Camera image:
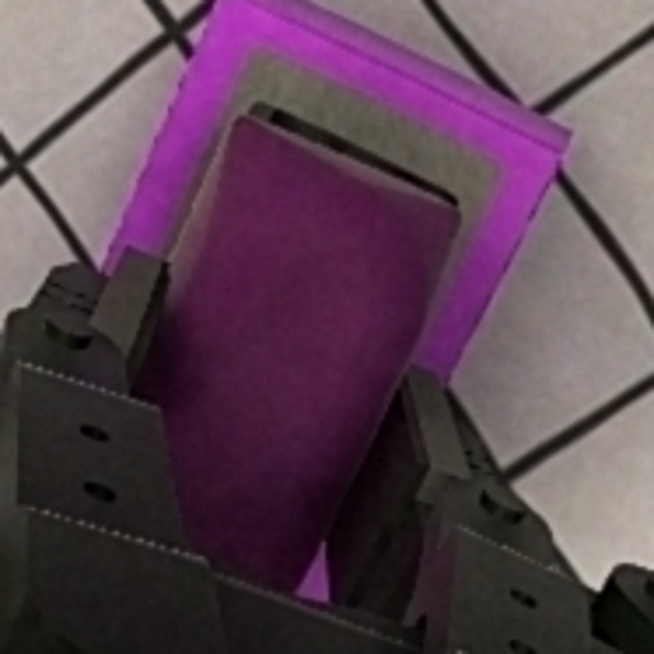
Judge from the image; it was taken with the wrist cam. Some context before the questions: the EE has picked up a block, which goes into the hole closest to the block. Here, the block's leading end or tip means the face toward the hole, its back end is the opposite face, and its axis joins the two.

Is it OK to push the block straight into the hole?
Not yet. Tilt the block's back end 15.6 degrees to the left, pivoting on its leading end. Move the block 1 mm toward the bottom of the picture. Then slide it straight in.
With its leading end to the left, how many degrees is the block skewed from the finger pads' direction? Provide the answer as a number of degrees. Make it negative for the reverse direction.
0.0
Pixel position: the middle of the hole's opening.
(265, 347)
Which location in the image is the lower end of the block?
(248, 362)
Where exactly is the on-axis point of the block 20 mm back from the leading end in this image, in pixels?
(251, 402)
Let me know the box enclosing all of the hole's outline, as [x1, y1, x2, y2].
[87, 95, 467, 580]
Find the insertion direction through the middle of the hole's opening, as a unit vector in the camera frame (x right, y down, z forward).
[0.18, -0.25, 0.95]
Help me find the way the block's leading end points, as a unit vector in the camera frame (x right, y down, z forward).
[-0.09, -0.25, 0.96]
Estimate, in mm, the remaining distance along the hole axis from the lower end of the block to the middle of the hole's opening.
12 mm
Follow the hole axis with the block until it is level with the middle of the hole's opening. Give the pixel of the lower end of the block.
(269, 342)
